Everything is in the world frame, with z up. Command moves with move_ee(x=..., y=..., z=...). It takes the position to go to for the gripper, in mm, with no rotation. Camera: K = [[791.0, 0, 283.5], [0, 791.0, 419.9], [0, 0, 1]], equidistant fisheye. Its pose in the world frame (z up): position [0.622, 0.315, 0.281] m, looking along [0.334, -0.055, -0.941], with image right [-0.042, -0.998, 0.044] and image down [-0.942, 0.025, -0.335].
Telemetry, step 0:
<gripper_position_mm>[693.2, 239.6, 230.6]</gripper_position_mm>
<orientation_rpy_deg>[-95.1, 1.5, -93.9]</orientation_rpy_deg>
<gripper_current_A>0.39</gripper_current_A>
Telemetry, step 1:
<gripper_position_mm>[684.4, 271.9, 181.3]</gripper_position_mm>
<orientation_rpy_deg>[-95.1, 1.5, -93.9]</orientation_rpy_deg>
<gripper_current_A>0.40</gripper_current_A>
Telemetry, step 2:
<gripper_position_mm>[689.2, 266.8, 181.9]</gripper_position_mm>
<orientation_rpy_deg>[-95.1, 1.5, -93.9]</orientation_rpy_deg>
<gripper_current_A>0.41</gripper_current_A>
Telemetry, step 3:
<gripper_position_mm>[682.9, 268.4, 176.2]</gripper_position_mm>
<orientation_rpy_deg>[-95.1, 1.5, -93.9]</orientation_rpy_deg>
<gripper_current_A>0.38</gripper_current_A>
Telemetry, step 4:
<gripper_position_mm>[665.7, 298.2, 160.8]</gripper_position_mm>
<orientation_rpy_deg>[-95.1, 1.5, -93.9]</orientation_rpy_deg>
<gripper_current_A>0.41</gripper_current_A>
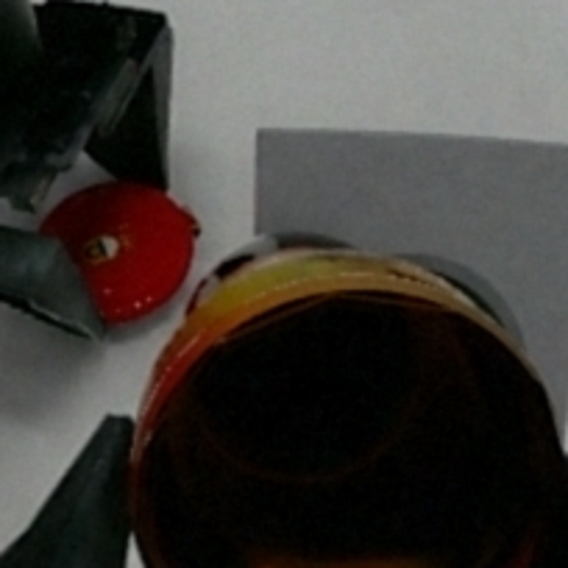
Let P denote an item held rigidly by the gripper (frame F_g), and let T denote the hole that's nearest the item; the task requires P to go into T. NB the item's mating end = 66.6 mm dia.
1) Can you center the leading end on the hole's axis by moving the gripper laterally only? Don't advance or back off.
move_ee(x=654.5, y=261.8, z=153.1)

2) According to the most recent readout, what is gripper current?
0.41 A

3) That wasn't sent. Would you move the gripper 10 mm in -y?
move_ee(x=665.7, y=288.2, z=160.8)
